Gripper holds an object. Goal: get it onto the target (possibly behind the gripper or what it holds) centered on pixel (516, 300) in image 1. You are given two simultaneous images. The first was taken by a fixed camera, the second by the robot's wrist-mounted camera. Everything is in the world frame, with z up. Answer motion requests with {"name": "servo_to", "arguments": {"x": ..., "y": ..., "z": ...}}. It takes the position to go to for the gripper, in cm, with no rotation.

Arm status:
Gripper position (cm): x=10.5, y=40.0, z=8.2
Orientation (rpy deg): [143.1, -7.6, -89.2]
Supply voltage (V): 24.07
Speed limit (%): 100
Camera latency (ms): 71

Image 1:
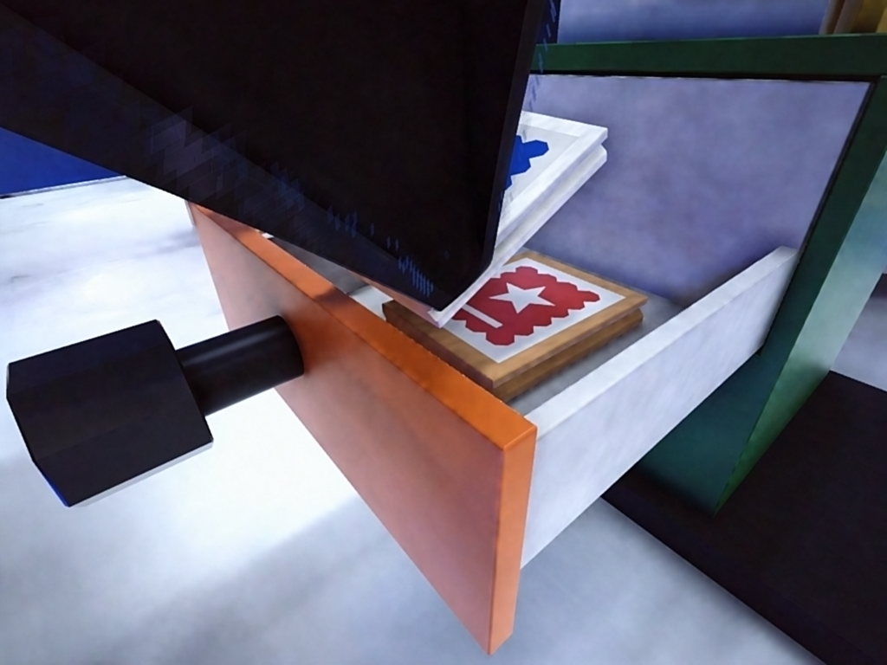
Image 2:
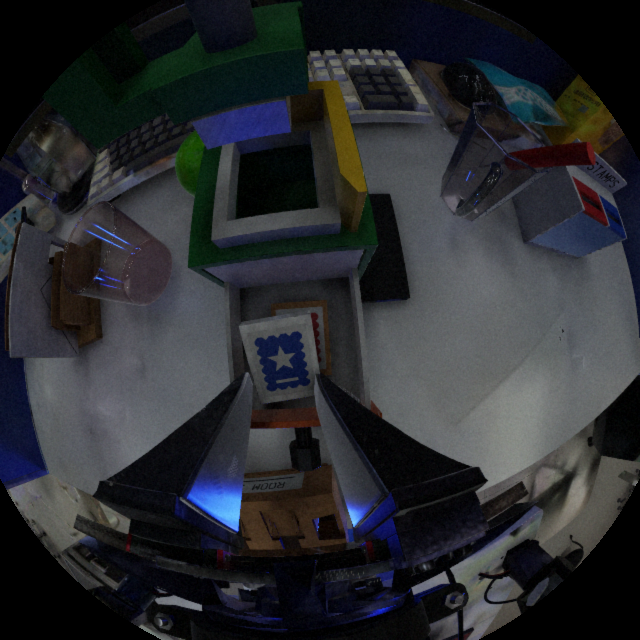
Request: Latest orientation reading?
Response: [143.1, -7.6, -89.2]
